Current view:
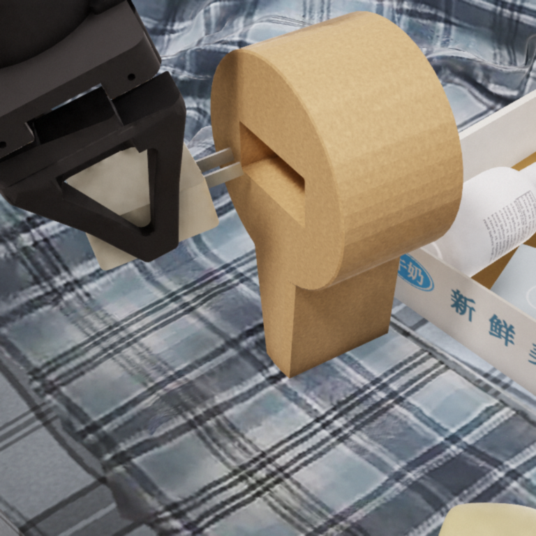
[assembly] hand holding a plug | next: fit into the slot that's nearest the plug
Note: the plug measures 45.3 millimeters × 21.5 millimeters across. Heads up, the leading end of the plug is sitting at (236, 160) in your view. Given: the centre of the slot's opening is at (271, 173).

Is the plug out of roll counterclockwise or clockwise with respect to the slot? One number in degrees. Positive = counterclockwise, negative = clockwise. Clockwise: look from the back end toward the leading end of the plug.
6

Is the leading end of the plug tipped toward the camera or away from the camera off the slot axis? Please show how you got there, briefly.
If it were straight, the plug would be seen about 67° from end-on
It's seen about 83° from end-on
Its back end leans 83 - 67 = 16° away from the camera, so its leading end points toward the camera
=> toward

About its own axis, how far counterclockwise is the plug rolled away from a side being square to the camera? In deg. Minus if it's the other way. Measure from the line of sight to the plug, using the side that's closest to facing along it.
-32

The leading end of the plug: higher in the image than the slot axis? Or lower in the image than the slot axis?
higher

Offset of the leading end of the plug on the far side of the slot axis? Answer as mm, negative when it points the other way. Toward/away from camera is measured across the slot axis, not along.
21.1

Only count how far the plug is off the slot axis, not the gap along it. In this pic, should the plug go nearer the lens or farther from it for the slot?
Nearer

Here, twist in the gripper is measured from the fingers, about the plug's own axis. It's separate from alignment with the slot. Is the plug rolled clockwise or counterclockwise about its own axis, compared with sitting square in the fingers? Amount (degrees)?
6° counterclockwise

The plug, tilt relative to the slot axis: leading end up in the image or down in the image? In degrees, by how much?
1° up
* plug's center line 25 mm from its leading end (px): (178, 183)
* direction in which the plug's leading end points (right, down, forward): [0.92, -0.37, 0.11]
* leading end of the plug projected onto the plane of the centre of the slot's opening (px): (242, 158)
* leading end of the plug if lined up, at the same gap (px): (265, 175)
